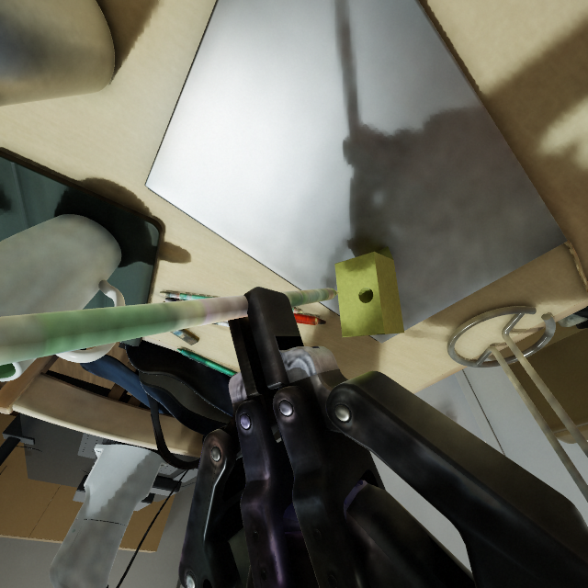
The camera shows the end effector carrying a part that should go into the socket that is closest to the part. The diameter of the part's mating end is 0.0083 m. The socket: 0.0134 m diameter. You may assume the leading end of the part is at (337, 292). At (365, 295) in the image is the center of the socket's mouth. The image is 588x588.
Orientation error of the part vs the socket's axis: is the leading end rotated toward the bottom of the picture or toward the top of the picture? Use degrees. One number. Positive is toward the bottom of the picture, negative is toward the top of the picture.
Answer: -6
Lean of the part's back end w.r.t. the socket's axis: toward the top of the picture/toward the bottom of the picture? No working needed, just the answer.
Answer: Down
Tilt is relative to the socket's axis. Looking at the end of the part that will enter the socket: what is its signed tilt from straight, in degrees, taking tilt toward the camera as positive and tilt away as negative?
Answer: -15°
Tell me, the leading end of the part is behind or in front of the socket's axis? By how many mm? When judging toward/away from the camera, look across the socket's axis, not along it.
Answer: Behind, 5 mm
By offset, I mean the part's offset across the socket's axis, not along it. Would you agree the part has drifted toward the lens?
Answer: No
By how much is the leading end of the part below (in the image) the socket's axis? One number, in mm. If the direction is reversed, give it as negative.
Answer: 1
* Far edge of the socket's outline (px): (358, 294)
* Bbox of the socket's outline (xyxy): [358, 287, 373, 303]
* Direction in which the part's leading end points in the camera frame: [0.49, -0.05, 0.87]
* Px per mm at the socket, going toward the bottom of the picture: 1.2
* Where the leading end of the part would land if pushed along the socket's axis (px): (360, 296)
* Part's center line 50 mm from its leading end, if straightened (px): (292, 285)
